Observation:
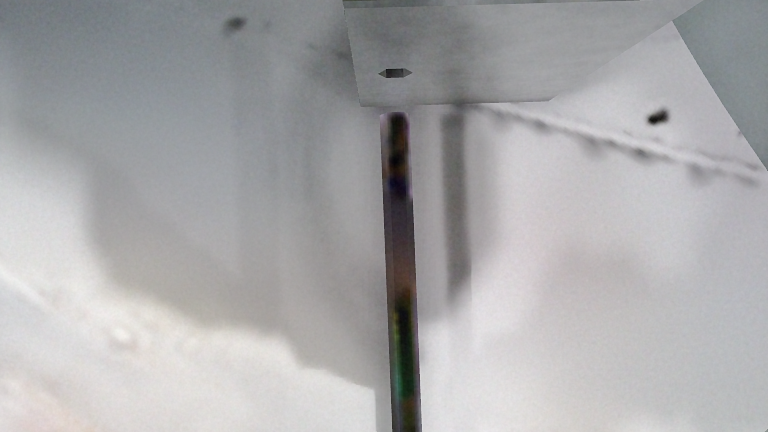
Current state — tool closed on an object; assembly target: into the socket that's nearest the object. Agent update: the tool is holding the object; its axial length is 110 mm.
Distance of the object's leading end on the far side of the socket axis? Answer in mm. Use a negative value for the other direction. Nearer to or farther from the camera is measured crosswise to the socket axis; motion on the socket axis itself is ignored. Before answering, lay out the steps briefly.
Leading end at (394,114), socket at (395,73)
Gap along the axis ≈ 6.5 mm
Pushed straight in, it lands at (393,78)
Its miss has a component of 5.1 px further from the camera
Scale that way ≈ 1.59 px/mm
Offset = 5.1 / 1.59 = 3.2 mm
Final answer: 3.2

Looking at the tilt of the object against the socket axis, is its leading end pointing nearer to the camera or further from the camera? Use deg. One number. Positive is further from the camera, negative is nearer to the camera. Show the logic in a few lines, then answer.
Leading end at (394,114)
50 mm back along its center line: (405,391)
If it were straight, that would be at (403,390)
The difference has a component of 0.5 px nearer to the camera
At about 2.05 px/mm, that's 0.5 / 2.05 = 0.2 mm
Its tail end leans asin(0.2 / 50) = 0° that way
Final answer: 0

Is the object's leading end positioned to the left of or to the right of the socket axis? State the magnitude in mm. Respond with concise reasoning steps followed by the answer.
Leading end at (394,114), socket at (395,73)
Gap along the axis ≈ 6.5 mm
Pushed straight in, it lands at (393,78)
Its miss has a component of 2.2 px to the left
Scale that way ≈ 5.65 px/mm
Offset = 2.2 / 5.65 = 0.4 mm
Final answer: left, 0.4 mm

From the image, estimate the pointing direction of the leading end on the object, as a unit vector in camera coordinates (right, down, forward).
[-0.04, -1.00, 0.00]

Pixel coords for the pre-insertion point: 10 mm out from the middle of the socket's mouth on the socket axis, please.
(397,130)

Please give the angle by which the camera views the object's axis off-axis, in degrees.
78 degrees
